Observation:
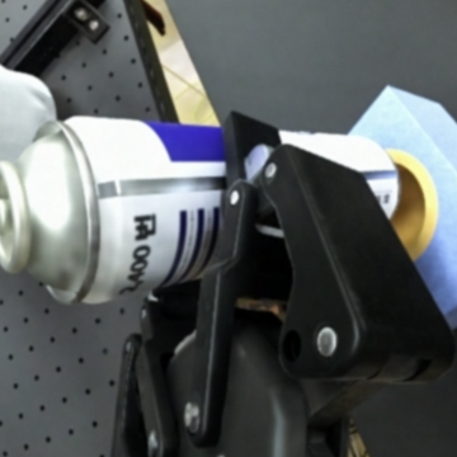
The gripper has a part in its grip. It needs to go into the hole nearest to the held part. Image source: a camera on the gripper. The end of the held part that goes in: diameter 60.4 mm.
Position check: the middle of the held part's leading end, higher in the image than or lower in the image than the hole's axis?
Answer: Higher
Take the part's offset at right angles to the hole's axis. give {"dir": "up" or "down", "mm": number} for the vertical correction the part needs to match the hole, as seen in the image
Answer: {"dir": "down", "mm": 12}
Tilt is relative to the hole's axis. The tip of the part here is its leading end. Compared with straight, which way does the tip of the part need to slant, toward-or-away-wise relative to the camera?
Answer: Toward the camera
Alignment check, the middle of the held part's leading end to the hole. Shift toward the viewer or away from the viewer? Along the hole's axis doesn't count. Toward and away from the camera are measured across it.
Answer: Toward
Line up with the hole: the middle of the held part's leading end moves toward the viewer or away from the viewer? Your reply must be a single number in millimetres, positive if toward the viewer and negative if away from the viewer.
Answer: +3
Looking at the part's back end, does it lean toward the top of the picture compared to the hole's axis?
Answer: No
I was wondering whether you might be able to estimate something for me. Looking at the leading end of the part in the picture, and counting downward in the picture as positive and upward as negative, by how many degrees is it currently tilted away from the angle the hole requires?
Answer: -6°
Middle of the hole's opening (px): (382, 209)
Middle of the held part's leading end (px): (356, 187)
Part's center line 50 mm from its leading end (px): (301, 191)
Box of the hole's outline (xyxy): [346, 161, 425, 258]
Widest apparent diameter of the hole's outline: 97 px
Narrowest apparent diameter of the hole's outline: 79 px
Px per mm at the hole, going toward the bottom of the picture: 1.6
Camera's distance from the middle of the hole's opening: 26.6 cm
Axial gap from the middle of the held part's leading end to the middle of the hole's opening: 22 mm
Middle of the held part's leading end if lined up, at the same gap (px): (358, 208)
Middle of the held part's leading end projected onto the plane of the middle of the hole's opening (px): (380, 190)
